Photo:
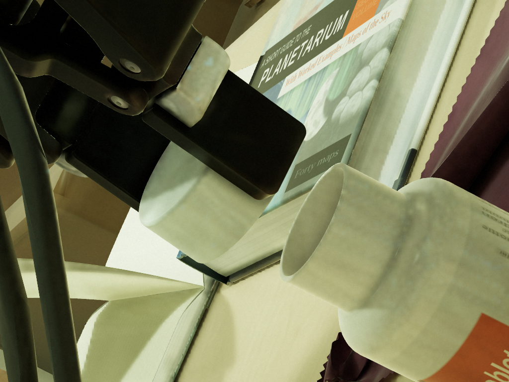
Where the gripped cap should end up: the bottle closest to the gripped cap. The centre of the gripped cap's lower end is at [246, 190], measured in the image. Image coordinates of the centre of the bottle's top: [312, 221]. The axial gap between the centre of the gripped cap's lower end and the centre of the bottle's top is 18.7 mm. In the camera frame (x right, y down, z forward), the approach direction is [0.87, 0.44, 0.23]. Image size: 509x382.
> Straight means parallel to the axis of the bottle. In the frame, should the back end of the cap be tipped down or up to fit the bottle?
down
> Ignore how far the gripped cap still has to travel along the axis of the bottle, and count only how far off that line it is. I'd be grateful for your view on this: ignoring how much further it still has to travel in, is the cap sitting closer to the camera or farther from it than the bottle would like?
farther
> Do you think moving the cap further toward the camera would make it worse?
No
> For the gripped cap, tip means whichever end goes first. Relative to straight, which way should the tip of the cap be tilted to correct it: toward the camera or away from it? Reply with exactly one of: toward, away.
toward
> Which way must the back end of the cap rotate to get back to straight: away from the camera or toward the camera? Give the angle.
Away from the camera, 4°
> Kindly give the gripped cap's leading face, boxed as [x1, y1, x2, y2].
[193, 119, 300, 264]
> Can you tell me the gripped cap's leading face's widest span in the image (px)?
173 px
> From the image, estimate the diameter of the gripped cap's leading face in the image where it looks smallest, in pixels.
51 px
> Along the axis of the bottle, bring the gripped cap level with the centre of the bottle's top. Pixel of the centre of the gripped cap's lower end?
[309, 222]
